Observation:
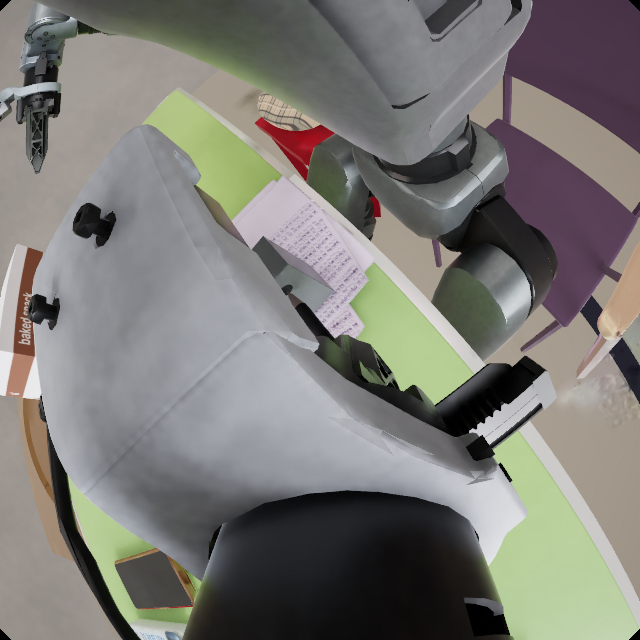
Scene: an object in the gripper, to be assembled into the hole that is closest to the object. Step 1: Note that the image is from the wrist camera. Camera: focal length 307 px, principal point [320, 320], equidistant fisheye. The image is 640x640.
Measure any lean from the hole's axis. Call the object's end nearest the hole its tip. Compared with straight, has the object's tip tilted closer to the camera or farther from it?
Farther from the camera.
